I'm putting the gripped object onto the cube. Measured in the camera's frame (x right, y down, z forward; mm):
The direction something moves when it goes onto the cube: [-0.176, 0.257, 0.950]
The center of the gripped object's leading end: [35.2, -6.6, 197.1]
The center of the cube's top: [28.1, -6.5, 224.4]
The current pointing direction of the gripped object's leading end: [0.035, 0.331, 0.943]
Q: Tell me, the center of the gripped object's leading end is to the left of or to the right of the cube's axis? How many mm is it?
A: 2.4 mm right

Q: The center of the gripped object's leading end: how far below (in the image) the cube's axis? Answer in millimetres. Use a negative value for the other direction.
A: 7.0

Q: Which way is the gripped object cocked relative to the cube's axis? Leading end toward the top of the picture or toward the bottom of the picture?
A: Down

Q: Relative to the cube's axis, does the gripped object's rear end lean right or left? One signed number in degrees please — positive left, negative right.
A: 12
